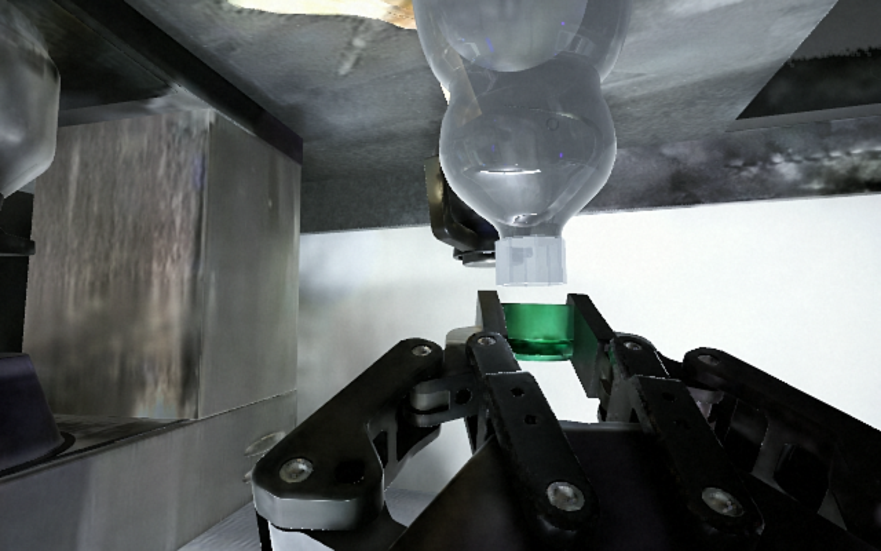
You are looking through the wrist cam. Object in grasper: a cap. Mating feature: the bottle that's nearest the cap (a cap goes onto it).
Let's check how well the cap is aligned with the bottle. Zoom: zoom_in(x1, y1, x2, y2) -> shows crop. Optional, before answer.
zoom_in(470, 240, 610, 380)
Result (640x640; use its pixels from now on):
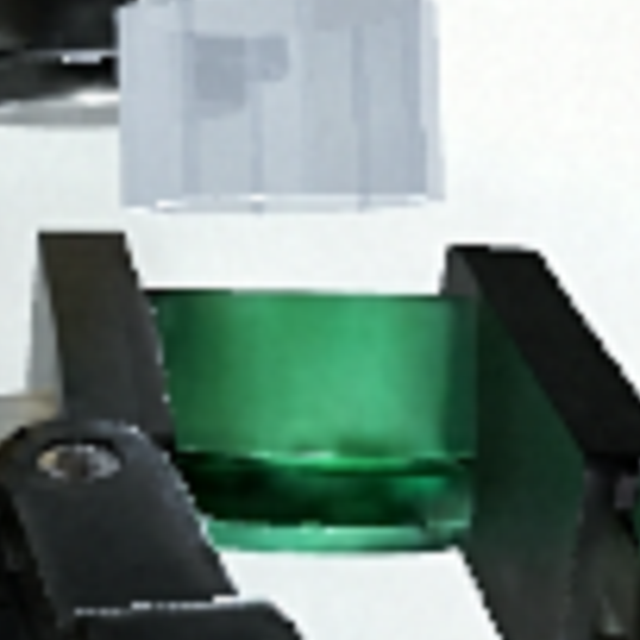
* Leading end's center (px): [286, 292]
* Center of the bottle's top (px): [282, 207]
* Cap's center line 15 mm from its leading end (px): [285, 475]
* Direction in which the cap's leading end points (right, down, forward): [0.02, -1.00, 0.08]
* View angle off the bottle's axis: 86.0°
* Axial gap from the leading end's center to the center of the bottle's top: 6.5 mm
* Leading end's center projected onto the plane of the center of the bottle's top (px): [284, 214]
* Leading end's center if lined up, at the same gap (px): [285, 289]
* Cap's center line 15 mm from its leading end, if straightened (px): [292, 475]
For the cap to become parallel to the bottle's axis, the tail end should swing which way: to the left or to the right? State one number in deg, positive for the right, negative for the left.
2.2
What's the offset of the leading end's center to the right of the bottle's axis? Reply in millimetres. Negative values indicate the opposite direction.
0.1
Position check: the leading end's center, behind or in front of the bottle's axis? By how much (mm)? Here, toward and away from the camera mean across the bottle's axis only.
Unclear from this view: probably between 15.0 mm in front and 14.0 mm behind. A closer look or another angle would help.
